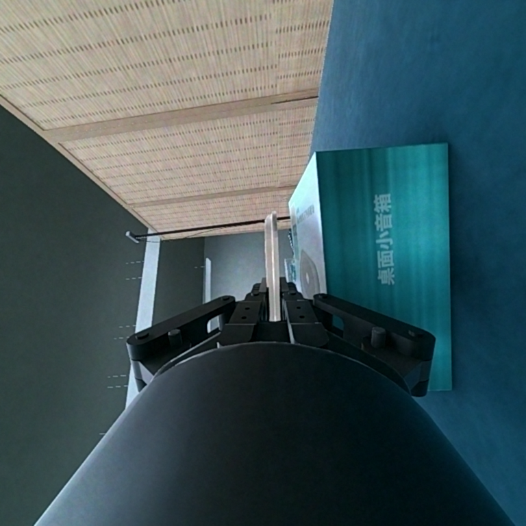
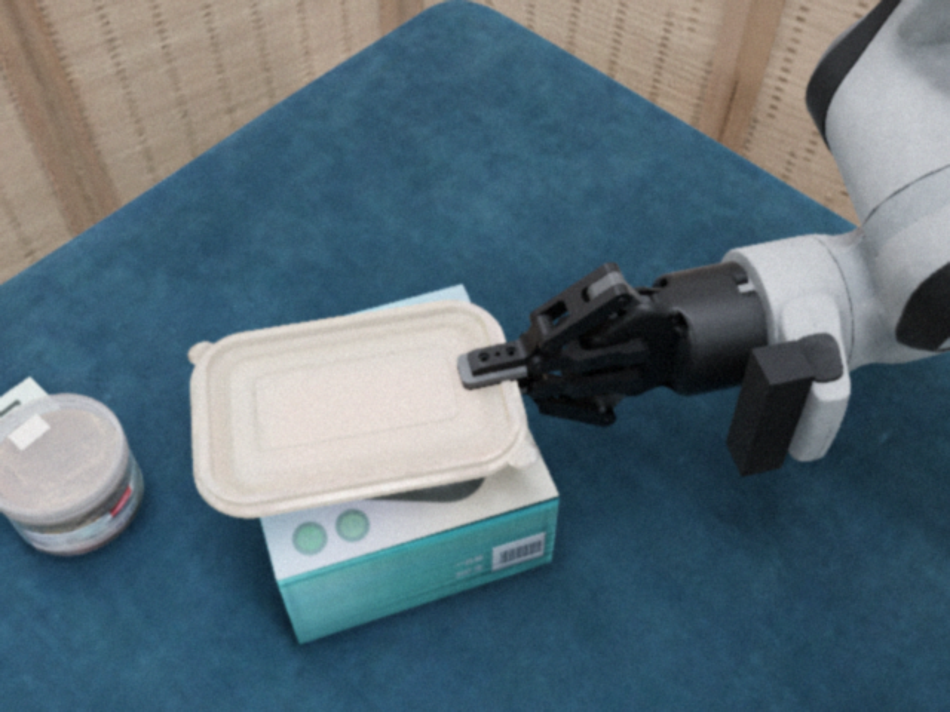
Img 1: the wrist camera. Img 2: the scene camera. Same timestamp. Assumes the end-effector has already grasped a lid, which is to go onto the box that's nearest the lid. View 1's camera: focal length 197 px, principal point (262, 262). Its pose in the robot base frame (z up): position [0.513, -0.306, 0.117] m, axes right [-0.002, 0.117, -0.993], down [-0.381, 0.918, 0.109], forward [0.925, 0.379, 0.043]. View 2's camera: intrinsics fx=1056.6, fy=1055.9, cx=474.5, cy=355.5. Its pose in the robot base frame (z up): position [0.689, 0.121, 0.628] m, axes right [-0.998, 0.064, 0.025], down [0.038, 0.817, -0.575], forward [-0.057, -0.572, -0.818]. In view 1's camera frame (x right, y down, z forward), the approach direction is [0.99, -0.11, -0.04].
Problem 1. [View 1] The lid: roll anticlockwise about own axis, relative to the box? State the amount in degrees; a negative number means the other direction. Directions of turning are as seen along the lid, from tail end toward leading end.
-9
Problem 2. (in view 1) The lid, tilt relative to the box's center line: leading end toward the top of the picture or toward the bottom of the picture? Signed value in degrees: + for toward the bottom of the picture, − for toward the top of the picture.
4
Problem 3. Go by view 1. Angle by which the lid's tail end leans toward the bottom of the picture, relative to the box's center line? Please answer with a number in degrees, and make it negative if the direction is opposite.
-4
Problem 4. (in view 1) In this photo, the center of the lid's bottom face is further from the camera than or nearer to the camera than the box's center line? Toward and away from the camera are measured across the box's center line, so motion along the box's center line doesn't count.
Further
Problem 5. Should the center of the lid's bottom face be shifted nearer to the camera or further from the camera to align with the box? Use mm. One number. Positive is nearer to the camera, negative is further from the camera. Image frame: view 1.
13
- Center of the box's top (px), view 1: (303, 265)
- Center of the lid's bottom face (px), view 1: (277, 268)
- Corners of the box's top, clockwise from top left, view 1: (314, 150), (334, 393), (299, 311), (288, 202)
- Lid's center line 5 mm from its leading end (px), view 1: (272, 268)
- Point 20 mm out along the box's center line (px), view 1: (285, 267)
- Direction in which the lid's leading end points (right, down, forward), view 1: [1.00, -0.04, -0.06]
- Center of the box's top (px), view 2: (379, 419)
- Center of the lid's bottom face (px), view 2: (356, 402)
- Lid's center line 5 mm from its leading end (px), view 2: (355, 397)
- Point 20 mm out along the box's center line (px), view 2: (377, 401)
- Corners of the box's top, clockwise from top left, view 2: (213, 349), (463, 282), (560, 495), (277, 585)
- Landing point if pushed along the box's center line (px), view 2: (359, 428)
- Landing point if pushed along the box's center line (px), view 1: (302, 265)
